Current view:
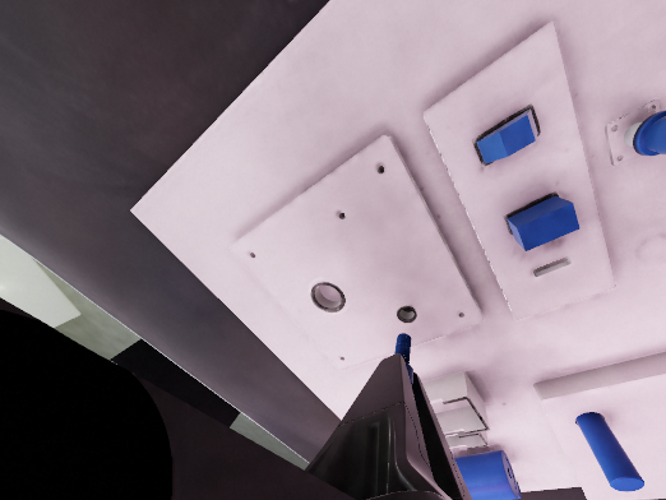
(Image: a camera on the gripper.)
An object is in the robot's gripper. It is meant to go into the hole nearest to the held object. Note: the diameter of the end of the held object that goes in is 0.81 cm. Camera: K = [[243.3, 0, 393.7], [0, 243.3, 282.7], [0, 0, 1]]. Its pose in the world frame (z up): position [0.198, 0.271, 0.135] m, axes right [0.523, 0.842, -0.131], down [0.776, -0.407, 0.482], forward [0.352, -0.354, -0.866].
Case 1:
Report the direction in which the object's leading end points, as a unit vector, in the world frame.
[-0.10, 0.06, -0.99]
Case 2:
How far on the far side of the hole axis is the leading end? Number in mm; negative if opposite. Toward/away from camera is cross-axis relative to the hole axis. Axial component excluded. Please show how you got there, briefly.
Leading end at (404, 337), hole at (406, 314)
Gap along the axis ≈ 16.8 mm
Pushed straight in, it lands at (406, 319)
Its miss has a component of 4.9 px away from the camera
Scale that way ≈ 1.31 px/mm
Offset = 4.9 / 1.31 = 3.7 mm
Final answer: 3.7
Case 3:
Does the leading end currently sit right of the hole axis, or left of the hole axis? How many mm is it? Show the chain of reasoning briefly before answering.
Leading end at (404, 337), hole at (406, 314)
Gap along the axis ≈ 16.8 mm
Pushed straight in, it lands at (406, 319)
Its miss has a component of 0.8 px right
Scale that way ≈ 1.64 px/mm
Offset = 0.8 / 1.64 = 0.5 mm
Final answer: Right, 0.5 mm
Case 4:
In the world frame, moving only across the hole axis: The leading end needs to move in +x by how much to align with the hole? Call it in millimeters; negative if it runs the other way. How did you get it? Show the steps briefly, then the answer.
Move right ≈ -0.5 mm, along [0.60, 0.80, 0.00]
Move away from the camera ≈ -3.7 mm, along [0.80, -0.60, 0.00]
x: -0.5 × 0.6 + -3.7 × 0.8 = -3.3 mm
Final answer: -3.3
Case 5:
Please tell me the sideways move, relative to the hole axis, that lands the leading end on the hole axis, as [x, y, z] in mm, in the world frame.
[-3.3, 1.8, 0.0]
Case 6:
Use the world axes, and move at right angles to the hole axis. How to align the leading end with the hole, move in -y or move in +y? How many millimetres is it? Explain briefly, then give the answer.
Move right ≈ -0.5 mm, along [0.60, 0.80, 0.00]
Move away from the camera ≈ -3.7 mm, along [0.80, -0.60, 0.00]
y: -0.5 × 0.8 + -3.7 × -0.6 = 1.8 mm
Final answer: +y, 1.8 mm
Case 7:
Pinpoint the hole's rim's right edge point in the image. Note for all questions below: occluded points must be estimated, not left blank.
(414, 315)
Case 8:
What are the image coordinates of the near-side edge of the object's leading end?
(405, 332)
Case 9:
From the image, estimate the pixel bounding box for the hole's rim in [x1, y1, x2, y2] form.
[399, 308, 414, 320]
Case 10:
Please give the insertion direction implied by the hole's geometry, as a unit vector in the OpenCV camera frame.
[0.13, -0.48, 0.87]
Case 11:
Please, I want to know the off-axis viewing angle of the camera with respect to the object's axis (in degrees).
48 degrees
